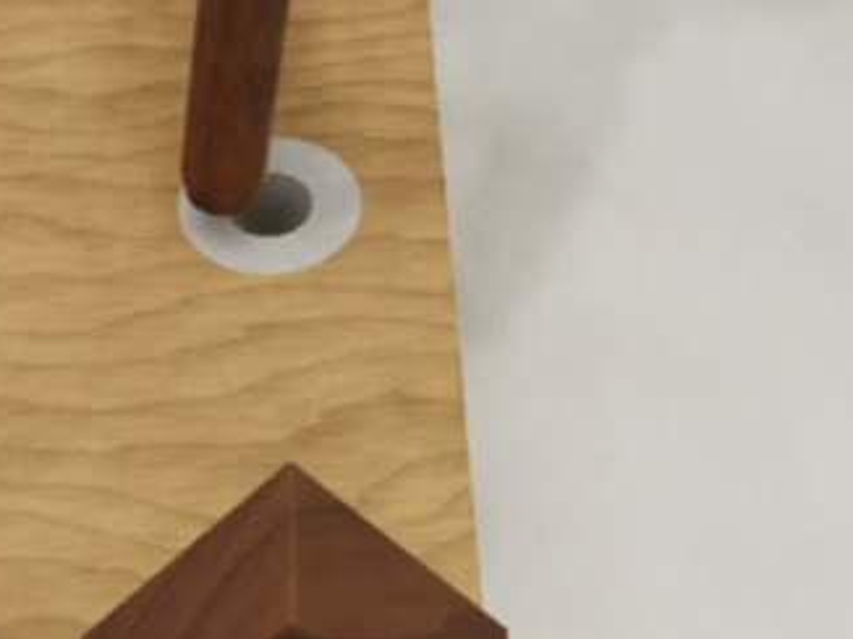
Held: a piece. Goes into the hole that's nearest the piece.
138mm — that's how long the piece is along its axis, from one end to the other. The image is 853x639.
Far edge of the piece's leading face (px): (218, 172)
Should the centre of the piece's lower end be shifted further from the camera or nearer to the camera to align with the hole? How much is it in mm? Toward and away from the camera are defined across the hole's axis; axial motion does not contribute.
Further, 1.5 mm
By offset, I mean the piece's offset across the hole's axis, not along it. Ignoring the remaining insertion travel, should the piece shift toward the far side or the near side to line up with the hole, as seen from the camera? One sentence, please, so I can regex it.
It should shift toward the far side.
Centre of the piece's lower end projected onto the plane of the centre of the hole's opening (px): (220, 215)
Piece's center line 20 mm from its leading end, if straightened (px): (213, 75)
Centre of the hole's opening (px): (269, 204)
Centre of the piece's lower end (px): (219, 195)
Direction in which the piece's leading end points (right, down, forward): [-0.08, 0.58, 0.81]
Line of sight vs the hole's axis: 44 degrees
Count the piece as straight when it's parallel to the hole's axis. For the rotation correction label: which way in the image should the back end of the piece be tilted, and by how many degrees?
Left, 8°
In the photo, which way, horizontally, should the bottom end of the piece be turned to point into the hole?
Right
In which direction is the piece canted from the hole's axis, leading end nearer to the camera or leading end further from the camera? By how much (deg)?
Nearer, 7 degrees
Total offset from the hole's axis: 6.6 mm
